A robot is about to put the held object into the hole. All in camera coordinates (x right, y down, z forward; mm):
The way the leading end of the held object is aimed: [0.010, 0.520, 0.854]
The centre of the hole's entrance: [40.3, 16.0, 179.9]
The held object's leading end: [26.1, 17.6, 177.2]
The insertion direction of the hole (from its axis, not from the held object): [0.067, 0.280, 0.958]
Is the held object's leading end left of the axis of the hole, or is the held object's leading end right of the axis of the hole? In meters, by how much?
0.0140 m left
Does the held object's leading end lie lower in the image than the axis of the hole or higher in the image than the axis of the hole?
Lower
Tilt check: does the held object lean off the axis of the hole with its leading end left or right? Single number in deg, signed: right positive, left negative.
-3
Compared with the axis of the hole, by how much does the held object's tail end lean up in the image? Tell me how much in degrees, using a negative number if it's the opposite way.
+15
